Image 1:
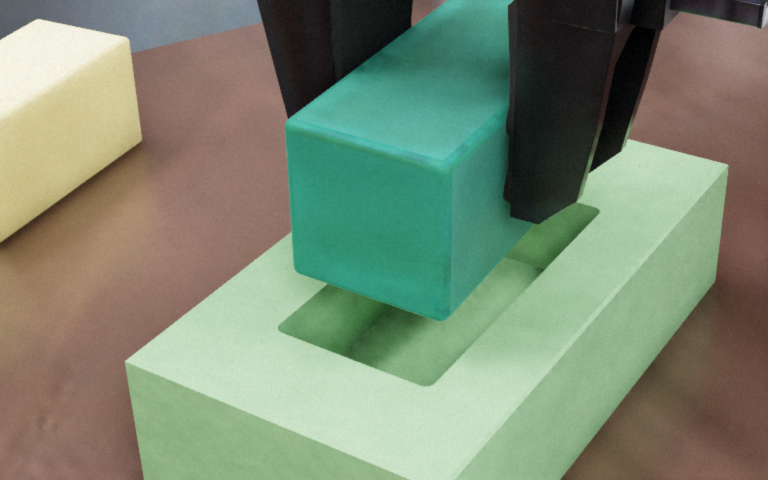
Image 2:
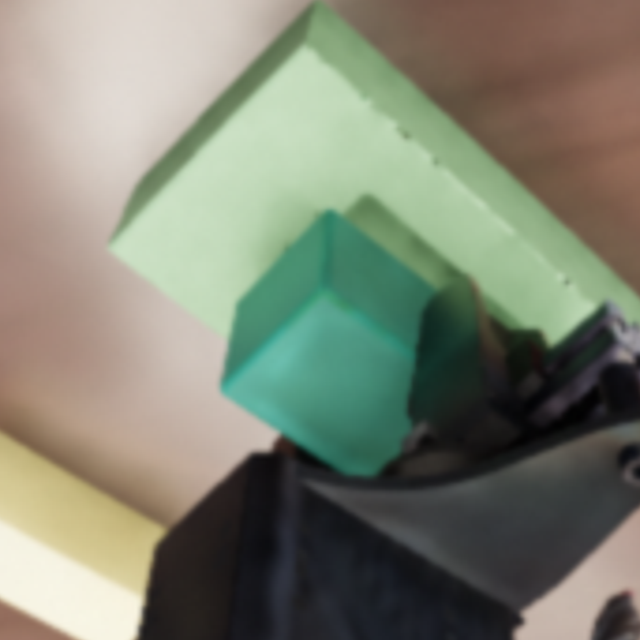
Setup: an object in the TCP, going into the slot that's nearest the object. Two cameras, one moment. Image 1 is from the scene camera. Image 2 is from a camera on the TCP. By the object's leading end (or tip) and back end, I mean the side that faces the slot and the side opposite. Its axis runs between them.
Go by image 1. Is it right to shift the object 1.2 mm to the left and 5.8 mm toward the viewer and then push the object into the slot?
Not yet. Turn the object 2 deg clockwise, as seen from its back end. Then make that move, and guide it straight in.

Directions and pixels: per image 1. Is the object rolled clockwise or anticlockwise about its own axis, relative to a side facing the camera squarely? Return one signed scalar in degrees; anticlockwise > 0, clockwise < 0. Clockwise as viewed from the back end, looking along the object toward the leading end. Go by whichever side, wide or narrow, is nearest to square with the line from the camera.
-28

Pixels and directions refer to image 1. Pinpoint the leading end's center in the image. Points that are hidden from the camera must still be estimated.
[454, 212]

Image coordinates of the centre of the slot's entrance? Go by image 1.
[447, 266]

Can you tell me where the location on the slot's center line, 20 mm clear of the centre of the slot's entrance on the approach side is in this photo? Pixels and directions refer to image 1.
[447, 166]

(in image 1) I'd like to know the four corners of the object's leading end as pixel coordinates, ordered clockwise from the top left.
[289, 274], [462, 120], [599, 157], [444, 327]

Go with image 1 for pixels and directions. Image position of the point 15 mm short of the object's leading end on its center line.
[455, 137]

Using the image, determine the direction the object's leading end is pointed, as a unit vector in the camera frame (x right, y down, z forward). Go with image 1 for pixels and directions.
[0.01, 0.84, 0.55]

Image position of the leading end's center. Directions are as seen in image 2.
[399, 342]

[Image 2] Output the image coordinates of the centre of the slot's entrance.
[425, 331]

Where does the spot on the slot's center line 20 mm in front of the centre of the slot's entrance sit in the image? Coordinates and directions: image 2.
[427, 391]

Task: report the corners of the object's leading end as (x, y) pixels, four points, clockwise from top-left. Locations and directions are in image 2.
[329, 203], [557, 378], [459, 460], [233, 303]

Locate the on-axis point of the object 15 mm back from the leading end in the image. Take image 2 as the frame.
[400, 388]

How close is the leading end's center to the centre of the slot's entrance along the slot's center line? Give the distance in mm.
7.5 mm

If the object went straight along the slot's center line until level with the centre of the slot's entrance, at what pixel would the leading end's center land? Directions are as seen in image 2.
[399, 320]

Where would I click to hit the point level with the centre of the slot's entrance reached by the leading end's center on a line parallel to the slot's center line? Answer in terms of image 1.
[454, 248]

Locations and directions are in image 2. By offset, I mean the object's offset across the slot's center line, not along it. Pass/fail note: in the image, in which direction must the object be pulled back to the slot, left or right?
Right

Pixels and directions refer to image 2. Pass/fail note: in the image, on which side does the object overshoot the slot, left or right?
Left
